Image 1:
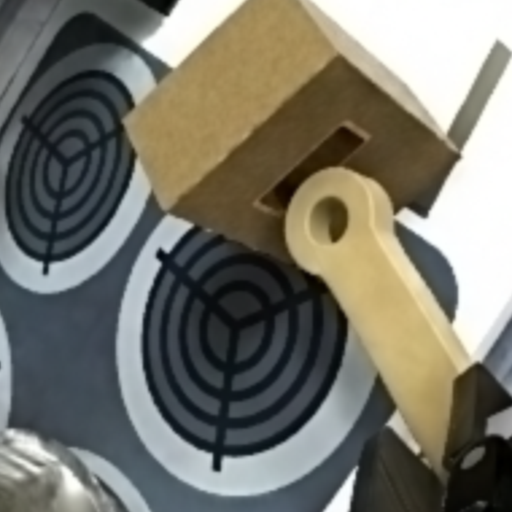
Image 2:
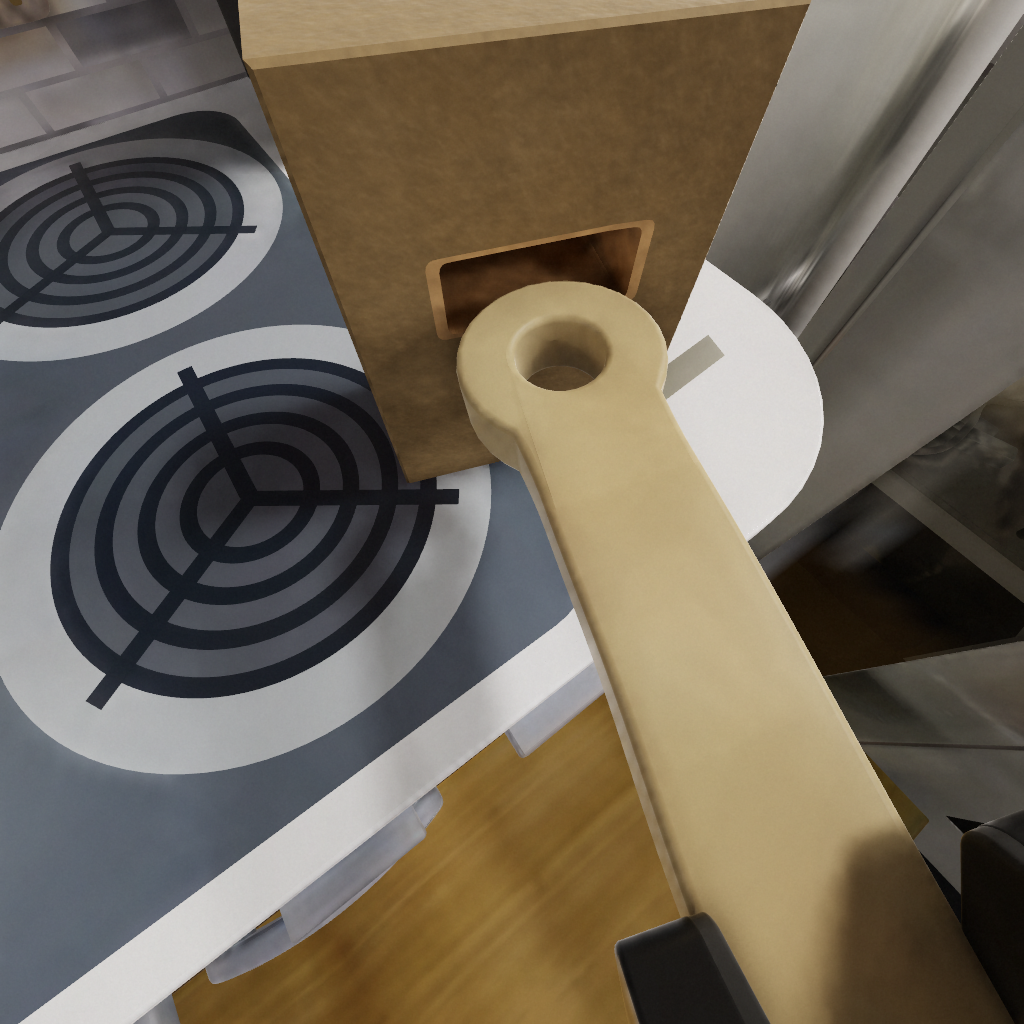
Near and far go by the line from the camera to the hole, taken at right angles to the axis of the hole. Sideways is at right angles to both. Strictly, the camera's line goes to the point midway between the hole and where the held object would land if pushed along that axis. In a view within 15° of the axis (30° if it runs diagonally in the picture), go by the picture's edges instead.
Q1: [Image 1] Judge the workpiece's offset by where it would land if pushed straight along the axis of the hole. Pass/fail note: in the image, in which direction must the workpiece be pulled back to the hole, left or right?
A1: Right
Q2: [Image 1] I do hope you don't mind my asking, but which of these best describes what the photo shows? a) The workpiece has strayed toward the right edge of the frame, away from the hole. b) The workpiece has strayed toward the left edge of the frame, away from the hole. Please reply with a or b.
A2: b
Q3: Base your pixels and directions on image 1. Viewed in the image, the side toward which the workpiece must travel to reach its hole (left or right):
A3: Right
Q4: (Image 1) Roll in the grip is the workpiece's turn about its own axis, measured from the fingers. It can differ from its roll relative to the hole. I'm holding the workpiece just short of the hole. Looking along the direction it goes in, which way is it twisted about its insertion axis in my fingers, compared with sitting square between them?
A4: Counterclockwise
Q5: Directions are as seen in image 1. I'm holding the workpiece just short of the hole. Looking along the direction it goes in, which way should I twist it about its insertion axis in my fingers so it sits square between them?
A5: Clockwise
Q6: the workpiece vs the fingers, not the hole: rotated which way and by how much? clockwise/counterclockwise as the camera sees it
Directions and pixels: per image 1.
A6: counterclockwise, 4°
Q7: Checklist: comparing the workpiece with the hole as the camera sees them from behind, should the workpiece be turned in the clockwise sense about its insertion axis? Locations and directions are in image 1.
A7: Yes
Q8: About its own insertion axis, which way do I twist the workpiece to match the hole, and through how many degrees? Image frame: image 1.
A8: Clockwise, through 6 degrees.
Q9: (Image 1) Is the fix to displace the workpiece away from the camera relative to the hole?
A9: No
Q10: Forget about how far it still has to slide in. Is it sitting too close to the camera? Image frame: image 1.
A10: No
